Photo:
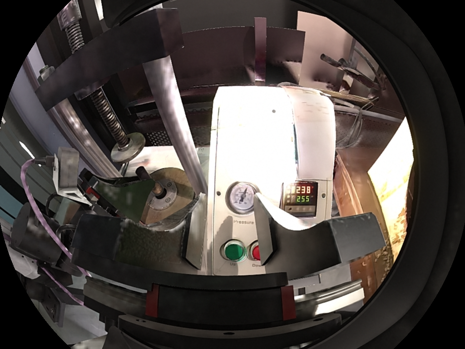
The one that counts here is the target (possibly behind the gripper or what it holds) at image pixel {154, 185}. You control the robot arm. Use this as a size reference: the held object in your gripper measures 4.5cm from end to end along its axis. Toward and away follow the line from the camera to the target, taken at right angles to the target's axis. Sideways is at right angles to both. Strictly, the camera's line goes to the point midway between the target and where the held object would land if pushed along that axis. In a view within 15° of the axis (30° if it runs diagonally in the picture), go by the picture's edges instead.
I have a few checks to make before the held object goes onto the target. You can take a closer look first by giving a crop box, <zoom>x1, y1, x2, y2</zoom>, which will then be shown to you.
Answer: <zoom>90, 120, 190, 220</zoom>
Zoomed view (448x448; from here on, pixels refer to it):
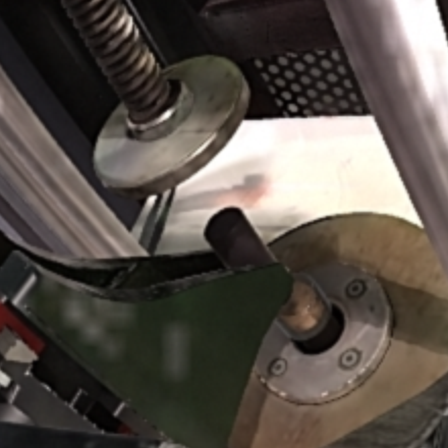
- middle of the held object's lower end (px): (275, 295)
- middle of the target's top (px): (290, 295)
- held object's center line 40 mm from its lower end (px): (228, 231)
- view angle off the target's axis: 43°
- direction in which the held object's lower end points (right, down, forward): [0.12, 0.64, 0.76]
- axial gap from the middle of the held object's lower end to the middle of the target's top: 5.5 mm
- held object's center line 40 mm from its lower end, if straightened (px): (230, 237)
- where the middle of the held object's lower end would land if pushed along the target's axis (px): (281, 302)

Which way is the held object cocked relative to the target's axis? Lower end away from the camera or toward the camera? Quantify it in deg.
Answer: toward, 6°

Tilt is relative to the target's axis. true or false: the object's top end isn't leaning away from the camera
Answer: false
